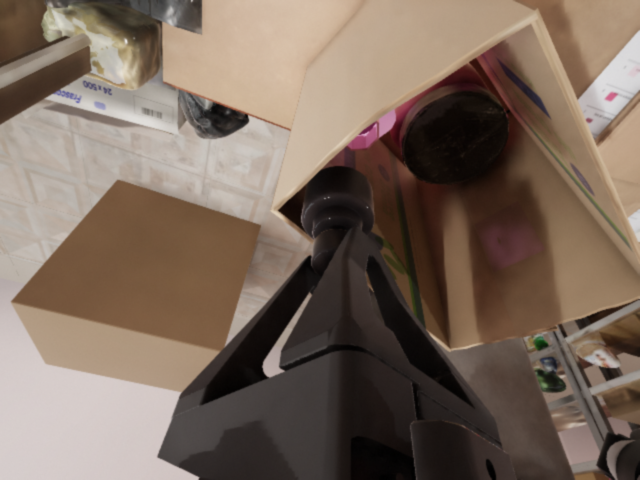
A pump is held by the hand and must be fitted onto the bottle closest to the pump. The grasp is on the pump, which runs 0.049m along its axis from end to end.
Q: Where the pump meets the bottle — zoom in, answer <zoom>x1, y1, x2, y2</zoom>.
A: <zoom>240, 90, 450, 300</zoom>
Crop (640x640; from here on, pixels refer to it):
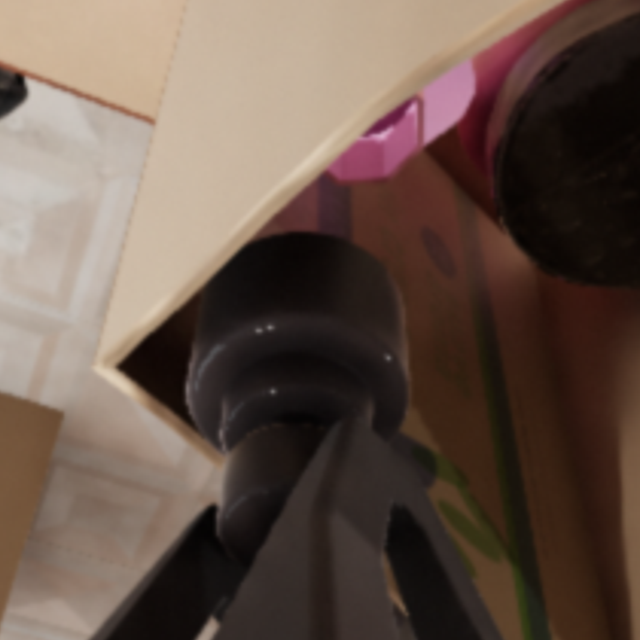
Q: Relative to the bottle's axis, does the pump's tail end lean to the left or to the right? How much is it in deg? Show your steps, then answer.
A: Leading end at (300, 319)
30 mm back along its center line: (296, 440)
If it were straight, that would be at (292, 441)
The difference has a component of 3.3 px to the right
At about 6.6 px/mm, that's 3.3 / 6.6 = 0.5 mm
Its tail end leans asin(0.5 / 30) = 1° that way, so its leading end points to the left
Answer: right, 1°
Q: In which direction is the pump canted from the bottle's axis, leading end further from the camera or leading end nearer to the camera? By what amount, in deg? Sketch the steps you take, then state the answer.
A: If it were straight, the pump would be seen about 38° from end-on
It's seen about 37° from end-on
Its tail end leans 38 - 37 = 1° nearer to the camera, so its leading end points further from the camera
Answer: further, 1°
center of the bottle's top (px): (360, 128)
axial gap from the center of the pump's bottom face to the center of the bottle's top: 72.6 mm
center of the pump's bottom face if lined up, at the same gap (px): (360, 330)
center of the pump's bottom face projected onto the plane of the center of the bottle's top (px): (314, 119)
